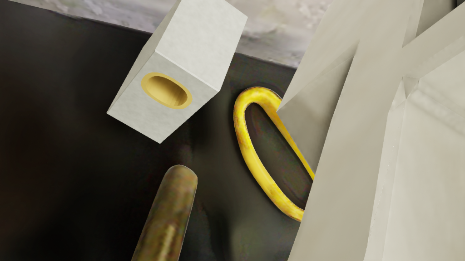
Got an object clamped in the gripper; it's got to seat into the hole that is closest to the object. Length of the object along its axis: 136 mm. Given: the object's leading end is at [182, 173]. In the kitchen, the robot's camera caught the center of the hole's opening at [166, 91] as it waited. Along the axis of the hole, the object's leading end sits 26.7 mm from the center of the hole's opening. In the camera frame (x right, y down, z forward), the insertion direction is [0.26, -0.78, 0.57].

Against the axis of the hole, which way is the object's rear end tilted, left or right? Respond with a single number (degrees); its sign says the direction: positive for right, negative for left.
2
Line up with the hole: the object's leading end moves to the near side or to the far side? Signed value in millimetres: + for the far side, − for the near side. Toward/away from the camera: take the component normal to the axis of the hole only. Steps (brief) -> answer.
Leading end at [182, 173], hole at [166, 91]
Gap along the axis ≈ 26.7 mm
Pushed straight in, it lands at [204, 117]
Its miss has a component of 9.2 px to the far side
Scale that way ≈ 1.48 px/mm
Offset = 9.2 / 1.48 = 6.2 mm
So: -6.2
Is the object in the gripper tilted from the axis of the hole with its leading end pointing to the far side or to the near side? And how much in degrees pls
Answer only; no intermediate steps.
14° to the far side
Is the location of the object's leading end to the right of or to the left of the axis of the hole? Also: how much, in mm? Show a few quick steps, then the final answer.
Leading end at [182, 173], hole at [166, 91]
Gap along the axis ≈ 26.7 mm
Pushed straight in, it lands at [204, 117]
Its miss has a component of 45.3 px right
Scale that way ≈ 2.56 px/mm
Offset = 45.3 / 2.56 = 17.7 mm
So: 17.7 mm right
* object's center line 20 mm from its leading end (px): [169, 215]
